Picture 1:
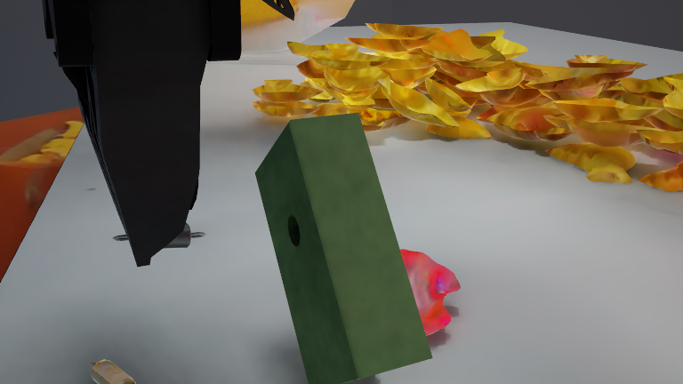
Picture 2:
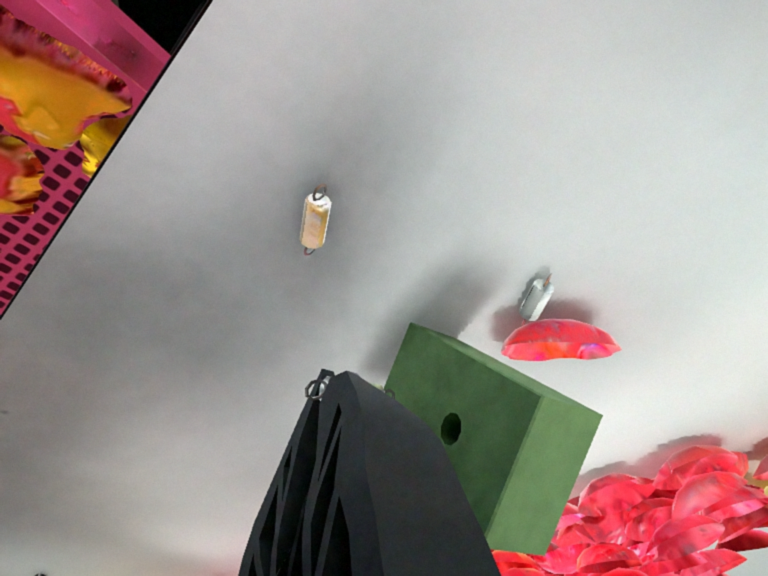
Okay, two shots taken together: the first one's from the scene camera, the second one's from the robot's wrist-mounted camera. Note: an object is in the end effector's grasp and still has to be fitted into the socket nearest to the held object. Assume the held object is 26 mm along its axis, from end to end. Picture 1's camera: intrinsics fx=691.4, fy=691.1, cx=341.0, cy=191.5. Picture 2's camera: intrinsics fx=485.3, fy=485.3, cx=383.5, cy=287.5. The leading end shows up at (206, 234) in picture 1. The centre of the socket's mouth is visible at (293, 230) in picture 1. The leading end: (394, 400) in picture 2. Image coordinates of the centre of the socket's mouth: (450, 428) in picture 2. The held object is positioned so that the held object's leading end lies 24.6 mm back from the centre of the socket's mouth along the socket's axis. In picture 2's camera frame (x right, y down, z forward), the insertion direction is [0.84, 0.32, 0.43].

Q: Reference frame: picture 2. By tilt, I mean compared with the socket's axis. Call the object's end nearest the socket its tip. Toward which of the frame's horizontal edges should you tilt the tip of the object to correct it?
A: Toward the bottom edge
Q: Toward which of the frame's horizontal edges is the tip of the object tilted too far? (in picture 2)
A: Toward the top edge
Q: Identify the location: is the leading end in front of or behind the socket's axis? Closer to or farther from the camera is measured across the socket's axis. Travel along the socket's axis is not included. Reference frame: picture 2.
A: in front
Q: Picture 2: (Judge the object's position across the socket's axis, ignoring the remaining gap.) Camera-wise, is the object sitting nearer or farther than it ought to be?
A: nearer
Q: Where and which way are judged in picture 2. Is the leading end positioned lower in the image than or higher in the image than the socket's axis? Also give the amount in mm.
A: higher, 3.7 mm
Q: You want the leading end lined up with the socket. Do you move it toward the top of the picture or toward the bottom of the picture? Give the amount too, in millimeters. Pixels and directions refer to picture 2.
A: down, 3.7 mm
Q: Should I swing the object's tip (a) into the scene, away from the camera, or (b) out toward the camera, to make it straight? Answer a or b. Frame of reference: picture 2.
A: b
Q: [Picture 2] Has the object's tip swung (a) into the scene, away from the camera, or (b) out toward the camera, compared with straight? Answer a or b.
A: a
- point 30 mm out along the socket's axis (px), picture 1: (194, 248)
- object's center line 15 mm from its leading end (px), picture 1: (154, 236)
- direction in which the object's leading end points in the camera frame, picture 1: [0.89, -0.01, 0.45]
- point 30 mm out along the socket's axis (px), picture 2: (363, 406)
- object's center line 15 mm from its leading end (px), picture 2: (346, 393)
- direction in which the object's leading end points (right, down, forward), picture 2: [0.82, 0.23, 0.53]
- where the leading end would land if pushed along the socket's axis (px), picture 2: (466, 419)
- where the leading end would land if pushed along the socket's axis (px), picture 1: (284, 221)
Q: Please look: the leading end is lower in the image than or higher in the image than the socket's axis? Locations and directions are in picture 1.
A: higher
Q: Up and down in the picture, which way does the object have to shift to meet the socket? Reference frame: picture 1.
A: Down
